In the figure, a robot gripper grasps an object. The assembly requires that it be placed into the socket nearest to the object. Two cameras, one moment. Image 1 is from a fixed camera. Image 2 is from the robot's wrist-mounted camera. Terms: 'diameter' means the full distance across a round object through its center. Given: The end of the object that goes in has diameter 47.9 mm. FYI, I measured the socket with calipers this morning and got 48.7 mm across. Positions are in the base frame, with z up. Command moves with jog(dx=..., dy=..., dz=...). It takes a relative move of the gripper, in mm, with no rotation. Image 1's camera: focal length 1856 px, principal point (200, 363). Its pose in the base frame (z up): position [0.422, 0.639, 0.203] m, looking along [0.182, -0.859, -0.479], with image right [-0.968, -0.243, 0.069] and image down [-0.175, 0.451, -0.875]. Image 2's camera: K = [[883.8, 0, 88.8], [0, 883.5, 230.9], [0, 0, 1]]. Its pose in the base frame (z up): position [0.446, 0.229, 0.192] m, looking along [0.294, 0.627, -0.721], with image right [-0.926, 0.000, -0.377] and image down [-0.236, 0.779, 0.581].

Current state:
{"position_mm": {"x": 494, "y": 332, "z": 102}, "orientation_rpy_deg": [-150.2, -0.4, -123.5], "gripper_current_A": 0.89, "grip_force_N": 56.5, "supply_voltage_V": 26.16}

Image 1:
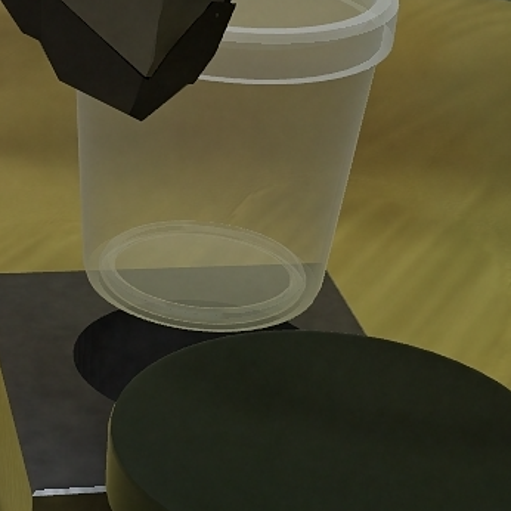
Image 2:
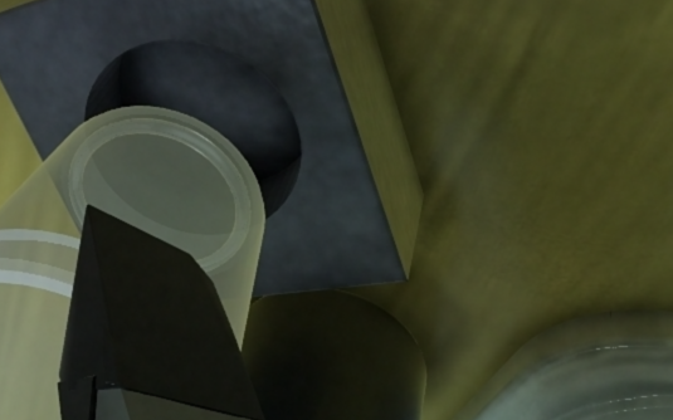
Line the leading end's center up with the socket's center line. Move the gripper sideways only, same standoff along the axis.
jog(dx=-1, dy=-2, dz=0)
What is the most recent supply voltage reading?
26.16 V
